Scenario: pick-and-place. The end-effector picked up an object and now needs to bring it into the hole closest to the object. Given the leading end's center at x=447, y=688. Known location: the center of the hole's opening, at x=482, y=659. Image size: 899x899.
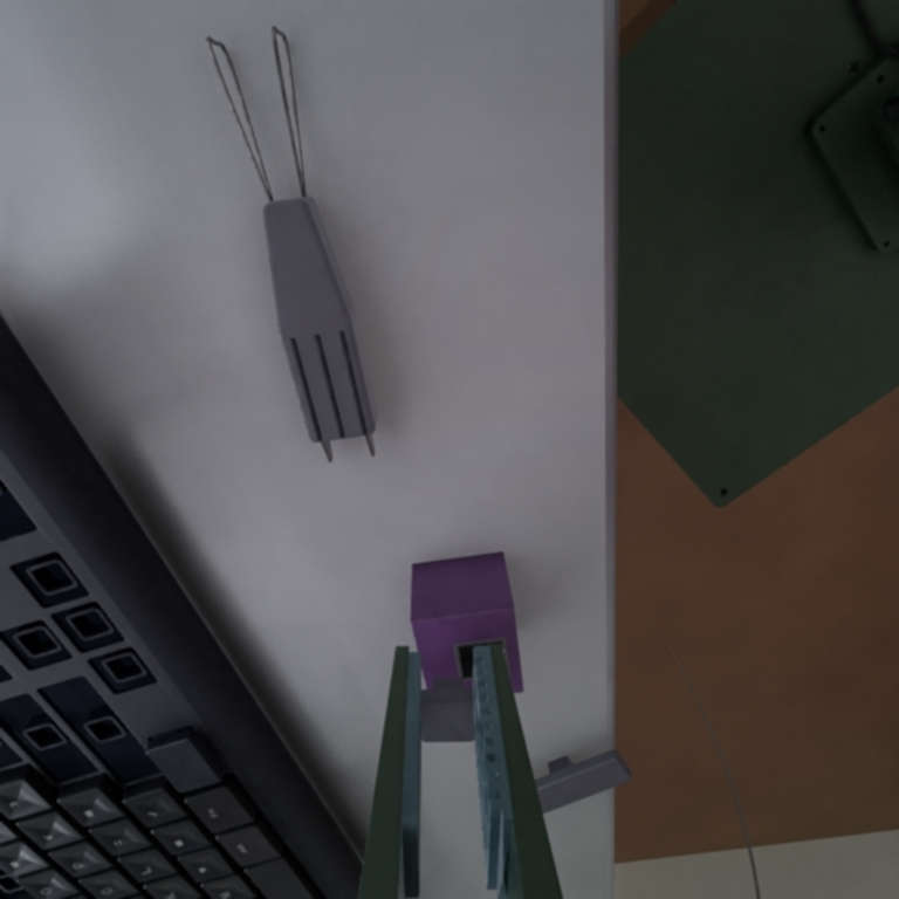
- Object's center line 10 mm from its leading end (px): x=448, y=718
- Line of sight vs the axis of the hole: 48°
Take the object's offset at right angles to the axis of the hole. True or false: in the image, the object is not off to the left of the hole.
False
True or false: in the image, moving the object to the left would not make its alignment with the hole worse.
False
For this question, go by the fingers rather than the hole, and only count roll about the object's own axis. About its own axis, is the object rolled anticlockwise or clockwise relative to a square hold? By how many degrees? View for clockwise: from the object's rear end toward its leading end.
0°
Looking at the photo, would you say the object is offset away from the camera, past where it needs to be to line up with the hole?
Yes
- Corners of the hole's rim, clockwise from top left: x=456, y=646, x=502, y=640, x=507, y=672, x=462, y=678
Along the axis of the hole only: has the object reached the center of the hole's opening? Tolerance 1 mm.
No
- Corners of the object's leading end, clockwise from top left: x=432, y=677, x=463, y=677, x=462, y=699, x=432, y=700
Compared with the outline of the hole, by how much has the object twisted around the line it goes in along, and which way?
Clockwise, 9°.
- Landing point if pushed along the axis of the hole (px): x=446, y=666
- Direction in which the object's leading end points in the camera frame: [-0.03, -0.44, 0.90]
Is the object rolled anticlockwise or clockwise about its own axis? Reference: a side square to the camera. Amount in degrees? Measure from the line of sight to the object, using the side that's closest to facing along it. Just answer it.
2° clockwise
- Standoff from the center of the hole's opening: 8.1 mm
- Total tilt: 2°
